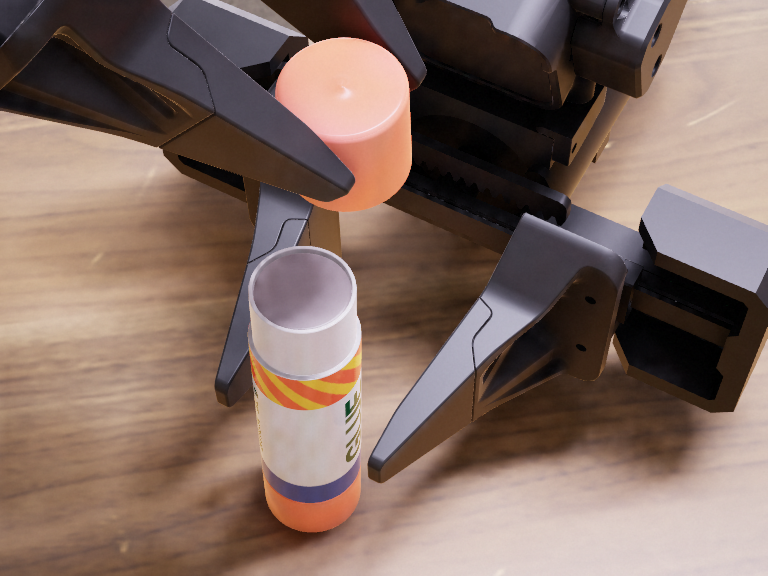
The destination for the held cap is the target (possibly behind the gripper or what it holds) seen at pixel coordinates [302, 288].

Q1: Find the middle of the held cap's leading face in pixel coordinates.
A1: [348, 159]
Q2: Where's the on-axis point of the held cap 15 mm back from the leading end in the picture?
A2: [344, 116]
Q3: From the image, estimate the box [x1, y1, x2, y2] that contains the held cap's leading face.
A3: [284, 108, 411, 212]
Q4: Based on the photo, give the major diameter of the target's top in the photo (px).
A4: 109
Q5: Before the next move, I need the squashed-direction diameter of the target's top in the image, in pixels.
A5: 87
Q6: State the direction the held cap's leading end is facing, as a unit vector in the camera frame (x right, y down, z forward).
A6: [0.03, 0.51, 0.86]
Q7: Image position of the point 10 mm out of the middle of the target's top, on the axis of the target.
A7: [300, 261]
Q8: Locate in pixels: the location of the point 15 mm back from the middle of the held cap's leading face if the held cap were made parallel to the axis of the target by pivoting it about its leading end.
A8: [347, 111]
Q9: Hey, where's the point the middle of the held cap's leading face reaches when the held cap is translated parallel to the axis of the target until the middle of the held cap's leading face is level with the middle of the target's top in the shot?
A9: [348, 245]
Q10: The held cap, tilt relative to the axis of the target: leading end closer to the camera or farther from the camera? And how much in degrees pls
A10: 6 degrees farther
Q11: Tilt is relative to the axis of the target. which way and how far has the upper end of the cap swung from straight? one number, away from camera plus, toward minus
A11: -6°
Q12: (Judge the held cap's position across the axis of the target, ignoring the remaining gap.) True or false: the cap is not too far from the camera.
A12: False
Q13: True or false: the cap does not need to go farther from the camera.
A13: True
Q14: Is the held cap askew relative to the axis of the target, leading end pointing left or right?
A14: right
